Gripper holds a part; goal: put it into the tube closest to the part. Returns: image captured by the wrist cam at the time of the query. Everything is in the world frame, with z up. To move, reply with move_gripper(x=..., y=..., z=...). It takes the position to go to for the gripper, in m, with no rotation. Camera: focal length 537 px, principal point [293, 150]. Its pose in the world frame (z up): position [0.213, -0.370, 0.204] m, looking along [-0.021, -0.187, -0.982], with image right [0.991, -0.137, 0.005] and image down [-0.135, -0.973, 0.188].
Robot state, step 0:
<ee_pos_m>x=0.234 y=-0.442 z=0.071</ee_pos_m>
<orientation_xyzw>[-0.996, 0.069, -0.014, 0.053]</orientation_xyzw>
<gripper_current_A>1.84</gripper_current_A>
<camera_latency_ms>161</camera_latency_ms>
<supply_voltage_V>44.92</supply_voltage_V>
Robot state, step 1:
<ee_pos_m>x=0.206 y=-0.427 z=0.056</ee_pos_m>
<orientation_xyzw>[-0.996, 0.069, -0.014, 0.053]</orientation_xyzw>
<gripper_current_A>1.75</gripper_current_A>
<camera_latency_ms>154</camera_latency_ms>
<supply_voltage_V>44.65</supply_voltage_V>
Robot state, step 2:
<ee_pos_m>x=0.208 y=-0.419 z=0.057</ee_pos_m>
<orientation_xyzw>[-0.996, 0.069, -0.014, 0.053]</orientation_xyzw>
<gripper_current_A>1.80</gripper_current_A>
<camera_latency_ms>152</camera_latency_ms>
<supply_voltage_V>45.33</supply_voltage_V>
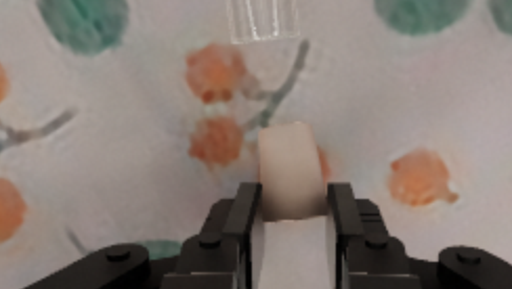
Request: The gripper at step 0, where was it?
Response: x=0.234 y=-0.442 z=0.071
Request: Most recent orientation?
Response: [-0.996, 0.069, -0.014, 0.053]
